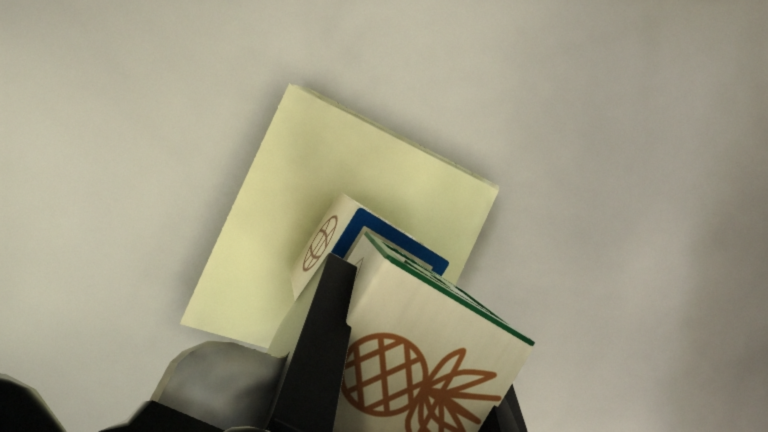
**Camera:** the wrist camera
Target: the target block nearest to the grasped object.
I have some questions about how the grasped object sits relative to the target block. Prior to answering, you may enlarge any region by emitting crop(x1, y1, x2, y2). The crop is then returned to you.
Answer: crop(180, 80, 530, 430)
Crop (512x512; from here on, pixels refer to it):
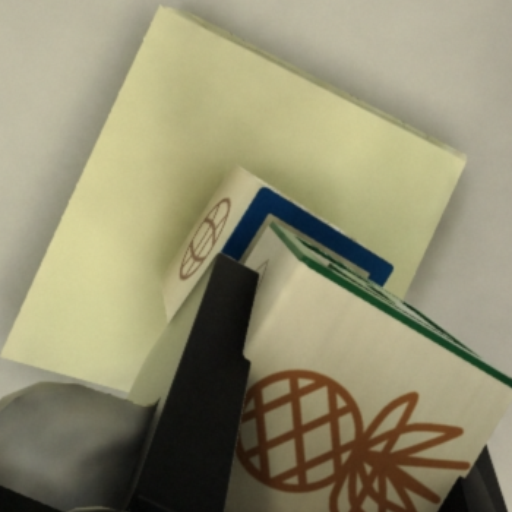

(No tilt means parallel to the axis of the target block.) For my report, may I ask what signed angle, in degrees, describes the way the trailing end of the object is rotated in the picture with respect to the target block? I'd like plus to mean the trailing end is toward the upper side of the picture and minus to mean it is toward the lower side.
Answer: +6°

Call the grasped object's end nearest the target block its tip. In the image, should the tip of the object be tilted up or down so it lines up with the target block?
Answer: up

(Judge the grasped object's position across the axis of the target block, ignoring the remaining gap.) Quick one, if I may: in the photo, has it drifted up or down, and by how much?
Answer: Down, 4.0 mm

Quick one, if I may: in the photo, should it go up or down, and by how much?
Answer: Up, 4.0 mm

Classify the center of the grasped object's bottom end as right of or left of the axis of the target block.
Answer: left

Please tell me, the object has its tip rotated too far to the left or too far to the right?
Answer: Too far to the right.

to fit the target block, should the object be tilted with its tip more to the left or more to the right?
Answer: left
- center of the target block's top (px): [288, 299]
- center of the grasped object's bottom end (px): [300, 348]
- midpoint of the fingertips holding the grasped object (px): [309, 372]
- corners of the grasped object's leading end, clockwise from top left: [270, 219], [424, 312], [329, 469], [168, 385]
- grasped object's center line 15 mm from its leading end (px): [319, 386]
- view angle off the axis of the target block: 25°
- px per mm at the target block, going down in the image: 5.5
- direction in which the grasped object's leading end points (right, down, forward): [-0.16, -0.09, 0.98]

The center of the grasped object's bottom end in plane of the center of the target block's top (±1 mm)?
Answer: no
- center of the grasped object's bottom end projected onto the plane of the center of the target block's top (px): [283, 321]
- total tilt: 9°
